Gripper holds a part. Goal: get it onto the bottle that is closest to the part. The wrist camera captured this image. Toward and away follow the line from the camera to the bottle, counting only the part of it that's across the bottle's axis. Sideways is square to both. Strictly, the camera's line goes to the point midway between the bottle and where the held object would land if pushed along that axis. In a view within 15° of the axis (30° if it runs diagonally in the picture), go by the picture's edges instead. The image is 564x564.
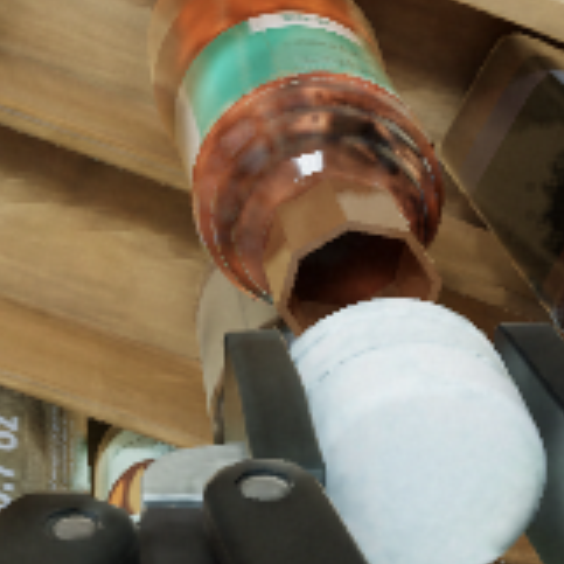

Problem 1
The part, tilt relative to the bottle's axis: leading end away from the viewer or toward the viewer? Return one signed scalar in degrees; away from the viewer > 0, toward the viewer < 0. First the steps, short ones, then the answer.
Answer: If it were straight, the part would be seen about 34° from end-on
It's seen about 33° from end-on
Its back end leans 34 - 33 = 1° toward the viewer, so its leading end points away from the viewer
Answer: +1
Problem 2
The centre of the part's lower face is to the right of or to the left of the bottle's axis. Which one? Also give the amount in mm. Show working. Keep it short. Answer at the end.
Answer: Leading end at [387, 399], bottle at [359, 294]
Gap along the axis ≈ 27.2 mm
Pushed straight on, it lands at [346, 300]
Its miss has a component of 13.3 px to the left
Scale that way ≈ 6.84 px/mm
Offset = 13.3 / 6.84 = 1.9 mm
Answer: Left, 1.9 mm
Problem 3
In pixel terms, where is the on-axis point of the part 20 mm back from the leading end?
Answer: [426, 492]
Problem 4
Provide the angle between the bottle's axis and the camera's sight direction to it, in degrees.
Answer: 29 deg
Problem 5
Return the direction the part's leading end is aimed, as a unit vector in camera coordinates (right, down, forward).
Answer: [0.03, -0.30, 0.95]
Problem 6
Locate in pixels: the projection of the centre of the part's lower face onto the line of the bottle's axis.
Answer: [401, 393]
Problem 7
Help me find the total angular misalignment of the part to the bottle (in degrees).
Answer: 1 deg
